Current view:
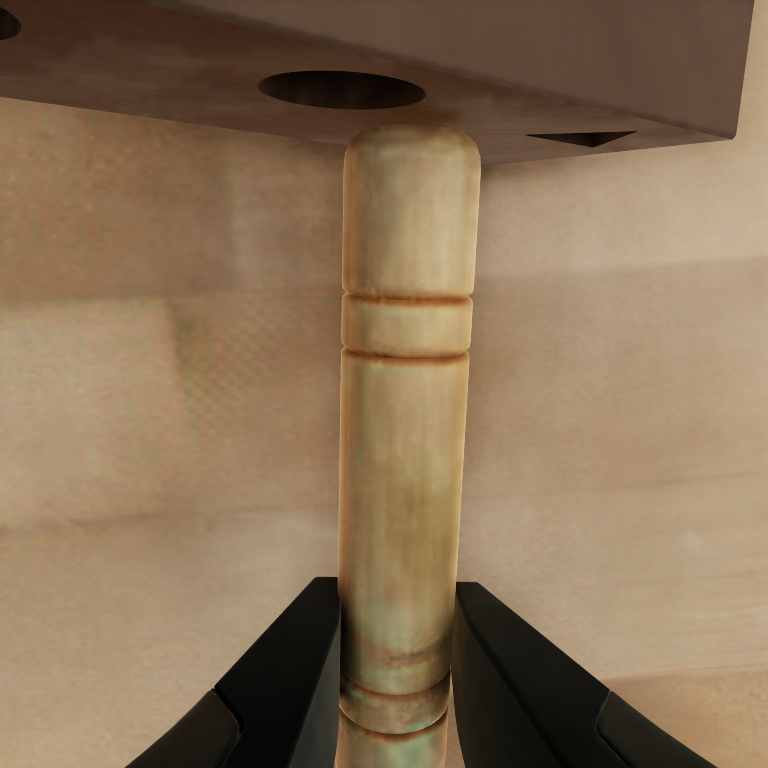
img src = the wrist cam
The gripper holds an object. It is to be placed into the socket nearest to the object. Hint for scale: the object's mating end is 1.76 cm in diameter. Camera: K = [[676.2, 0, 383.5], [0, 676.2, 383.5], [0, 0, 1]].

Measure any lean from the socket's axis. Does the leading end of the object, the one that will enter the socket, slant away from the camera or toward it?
toward
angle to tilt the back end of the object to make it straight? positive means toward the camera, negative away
+1.6°
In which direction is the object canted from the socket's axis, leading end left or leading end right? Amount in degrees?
left, 1.1 deg
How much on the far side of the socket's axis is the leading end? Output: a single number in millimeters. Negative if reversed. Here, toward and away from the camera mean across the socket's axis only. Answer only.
10.1
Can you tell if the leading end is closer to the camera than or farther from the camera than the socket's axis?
farther
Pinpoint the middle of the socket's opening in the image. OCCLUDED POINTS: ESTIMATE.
(342, 92)
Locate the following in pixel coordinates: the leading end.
(412, 128)
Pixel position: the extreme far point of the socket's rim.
(345, 109)
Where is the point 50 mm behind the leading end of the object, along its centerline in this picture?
(401, 504)
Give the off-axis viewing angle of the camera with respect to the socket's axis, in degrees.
78.3 deg
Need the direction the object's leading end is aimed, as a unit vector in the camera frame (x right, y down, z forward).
[0.02, -0.97, -0.23]
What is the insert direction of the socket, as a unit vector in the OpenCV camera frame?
[0.04, -0.98, -0.20]
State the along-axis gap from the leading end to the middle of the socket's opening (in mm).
1.8 mm
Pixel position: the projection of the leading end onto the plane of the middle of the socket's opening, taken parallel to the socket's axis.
(413, 113)
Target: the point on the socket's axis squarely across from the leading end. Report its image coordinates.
(341, 109)
